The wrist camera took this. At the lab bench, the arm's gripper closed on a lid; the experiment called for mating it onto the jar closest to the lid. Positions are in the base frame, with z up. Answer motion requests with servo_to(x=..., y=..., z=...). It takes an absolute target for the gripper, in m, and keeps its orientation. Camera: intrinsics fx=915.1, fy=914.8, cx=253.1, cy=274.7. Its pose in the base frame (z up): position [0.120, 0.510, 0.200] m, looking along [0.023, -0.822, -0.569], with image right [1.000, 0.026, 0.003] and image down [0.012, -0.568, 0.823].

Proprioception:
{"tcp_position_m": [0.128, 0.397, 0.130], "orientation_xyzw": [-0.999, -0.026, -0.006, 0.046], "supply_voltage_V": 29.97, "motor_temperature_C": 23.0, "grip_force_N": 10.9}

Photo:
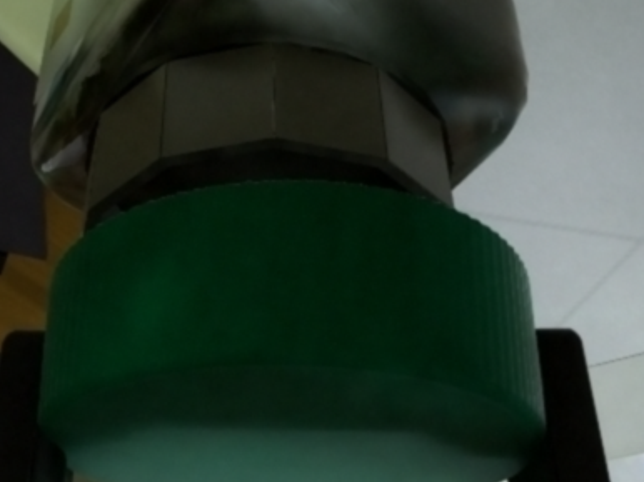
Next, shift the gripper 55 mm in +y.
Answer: servo_to(x=0.128, y=0.452, z=0.130)
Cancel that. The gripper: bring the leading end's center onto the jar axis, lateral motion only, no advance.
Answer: servo_to(x=0.126, y=0.390, z=0.130)
